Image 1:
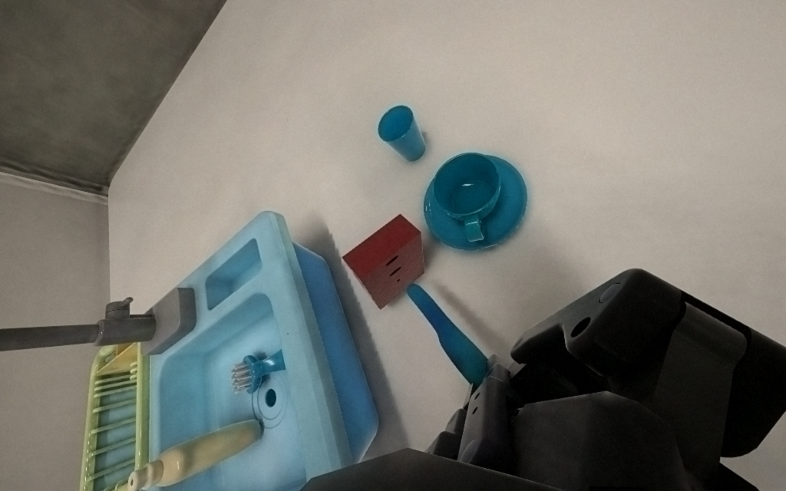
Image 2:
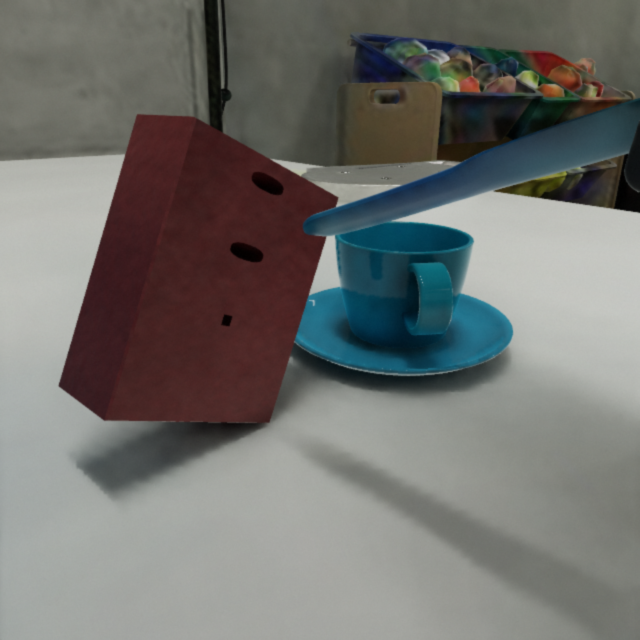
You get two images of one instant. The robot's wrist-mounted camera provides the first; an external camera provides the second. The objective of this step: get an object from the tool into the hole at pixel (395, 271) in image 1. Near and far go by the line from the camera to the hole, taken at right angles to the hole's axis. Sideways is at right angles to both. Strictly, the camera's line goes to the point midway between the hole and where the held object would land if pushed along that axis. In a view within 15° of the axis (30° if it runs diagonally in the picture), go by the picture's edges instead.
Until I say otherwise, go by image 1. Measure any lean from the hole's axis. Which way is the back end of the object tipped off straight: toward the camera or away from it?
The back end is tipped toward the camera.
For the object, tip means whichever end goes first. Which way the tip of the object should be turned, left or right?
It should be turned to the left.
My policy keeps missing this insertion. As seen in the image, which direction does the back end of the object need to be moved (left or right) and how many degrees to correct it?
Right, 2.4 degrees
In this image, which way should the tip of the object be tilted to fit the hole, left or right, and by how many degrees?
Left, 2.4 degrees
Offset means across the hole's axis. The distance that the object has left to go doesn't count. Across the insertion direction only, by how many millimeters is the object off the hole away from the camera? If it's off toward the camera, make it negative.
-9.5 mm
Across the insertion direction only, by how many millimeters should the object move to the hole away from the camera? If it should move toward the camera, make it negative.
+9.5 mm
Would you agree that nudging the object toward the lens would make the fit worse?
Yes
